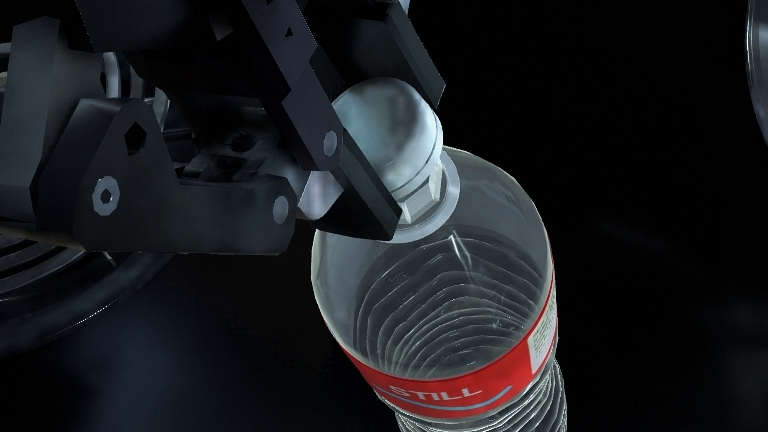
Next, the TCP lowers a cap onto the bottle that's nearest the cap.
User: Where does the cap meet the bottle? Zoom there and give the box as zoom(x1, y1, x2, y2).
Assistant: zoom(300, 70, 490, 260)
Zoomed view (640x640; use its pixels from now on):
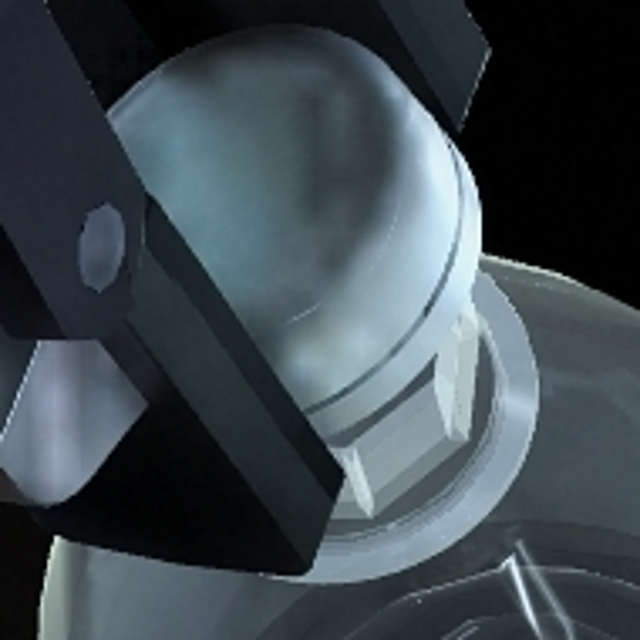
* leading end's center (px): (298, 276)
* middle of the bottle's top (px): (305, 328)
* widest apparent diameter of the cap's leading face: 405 px
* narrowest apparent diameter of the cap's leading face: 305 px
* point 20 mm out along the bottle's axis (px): (249, 169)
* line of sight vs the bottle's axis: 33°
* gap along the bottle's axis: 5.2 mm
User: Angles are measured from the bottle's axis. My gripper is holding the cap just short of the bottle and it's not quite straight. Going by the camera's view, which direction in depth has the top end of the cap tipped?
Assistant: Away from the camera
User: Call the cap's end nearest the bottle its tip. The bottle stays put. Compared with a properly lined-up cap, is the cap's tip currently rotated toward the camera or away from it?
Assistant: The tip is rotated 7° toward the camera.
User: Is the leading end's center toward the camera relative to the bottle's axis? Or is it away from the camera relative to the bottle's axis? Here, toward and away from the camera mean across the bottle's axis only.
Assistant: away
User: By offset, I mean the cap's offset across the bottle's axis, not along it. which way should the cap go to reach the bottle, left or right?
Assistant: left
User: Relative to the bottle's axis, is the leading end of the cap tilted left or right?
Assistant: right
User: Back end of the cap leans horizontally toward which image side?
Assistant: Left
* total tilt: 14°
